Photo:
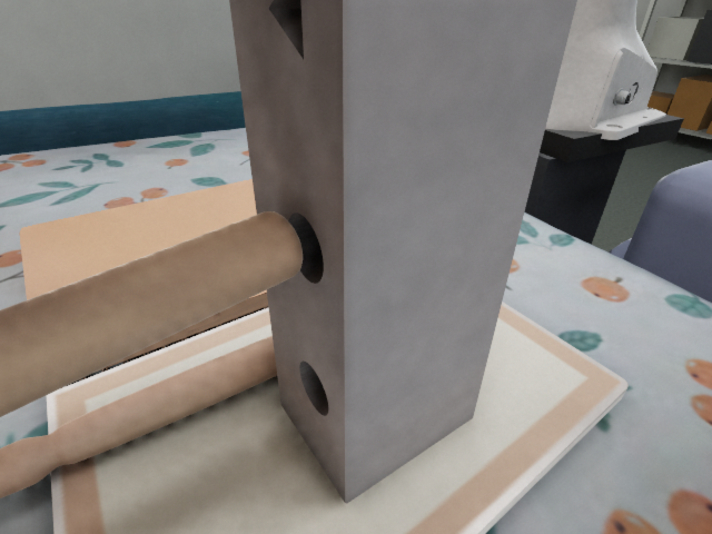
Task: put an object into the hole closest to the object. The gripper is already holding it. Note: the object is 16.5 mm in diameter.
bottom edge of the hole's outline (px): (315, 283)
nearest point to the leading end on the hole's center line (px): (298, 250)

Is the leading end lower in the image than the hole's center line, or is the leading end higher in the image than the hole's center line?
higher

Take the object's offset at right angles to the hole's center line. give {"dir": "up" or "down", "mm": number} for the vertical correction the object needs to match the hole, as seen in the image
{"dir": "down", "mm": 3}
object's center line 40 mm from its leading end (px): (116, 313)

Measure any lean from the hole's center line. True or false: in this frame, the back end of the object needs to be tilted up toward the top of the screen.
True

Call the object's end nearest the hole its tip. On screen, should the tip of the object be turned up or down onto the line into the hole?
down
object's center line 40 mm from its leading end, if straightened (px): (108, 293)

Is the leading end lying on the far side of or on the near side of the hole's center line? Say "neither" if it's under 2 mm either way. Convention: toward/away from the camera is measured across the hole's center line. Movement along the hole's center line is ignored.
neither

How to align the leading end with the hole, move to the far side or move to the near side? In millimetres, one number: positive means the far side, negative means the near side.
-1
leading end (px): (292, 238)
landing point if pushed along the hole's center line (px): (299, 236)
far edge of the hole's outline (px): (291, 252)

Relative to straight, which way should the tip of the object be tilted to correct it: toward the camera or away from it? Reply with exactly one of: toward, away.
toward

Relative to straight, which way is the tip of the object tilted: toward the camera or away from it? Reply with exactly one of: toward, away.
away
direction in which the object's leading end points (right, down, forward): [0.77, -0.39, 0.50]
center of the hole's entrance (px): (304, 248)
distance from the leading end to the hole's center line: 3 mm
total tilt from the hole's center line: 6.4°
